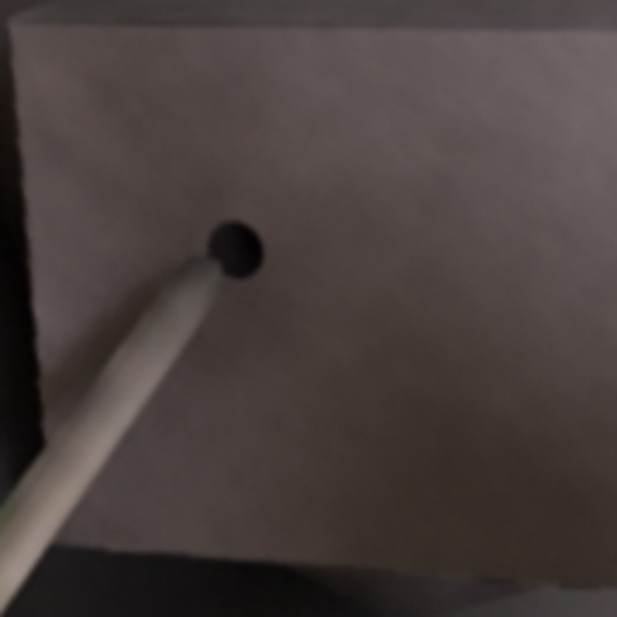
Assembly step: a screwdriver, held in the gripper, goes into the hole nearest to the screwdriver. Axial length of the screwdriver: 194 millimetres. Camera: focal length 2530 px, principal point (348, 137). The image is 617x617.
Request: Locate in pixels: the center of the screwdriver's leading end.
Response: (207, 269)
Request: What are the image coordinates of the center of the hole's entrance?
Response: (235, 250)
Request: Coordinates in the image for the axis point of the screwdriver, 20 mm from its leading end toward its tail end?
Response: (133, 375)
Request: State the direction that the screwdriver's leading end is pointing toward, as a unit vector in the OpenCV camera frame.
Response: [0.27, -0.40, 0.88]
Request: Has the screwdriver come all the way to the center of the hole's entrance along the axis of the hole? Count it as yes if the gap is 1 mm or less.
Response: No
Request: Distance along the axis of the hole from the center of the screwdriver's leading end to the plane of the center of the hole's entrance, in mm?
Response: 6.8 mm
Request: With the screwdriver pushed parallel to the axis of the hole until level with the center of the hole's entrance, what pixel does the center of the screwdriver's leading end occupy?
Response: (234, 249)
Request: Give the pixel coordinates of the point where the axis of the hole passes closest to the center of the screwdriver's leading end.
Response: (209, 271)
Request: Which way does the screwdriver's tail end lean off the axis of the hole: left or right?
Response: Right
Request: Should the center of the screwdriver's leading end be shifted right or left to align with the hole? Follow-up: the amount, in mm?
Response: 0.1 mm right
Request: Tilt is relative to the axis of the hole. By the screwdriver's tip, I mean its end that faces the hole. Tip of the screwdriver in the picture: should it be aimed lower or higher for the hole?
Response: lower
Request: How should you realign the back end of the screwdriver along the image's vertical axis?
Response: Tilt it up
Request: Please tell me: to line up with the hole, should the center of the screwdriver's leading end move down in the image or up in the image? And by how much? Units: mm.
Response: 0.1 mm down
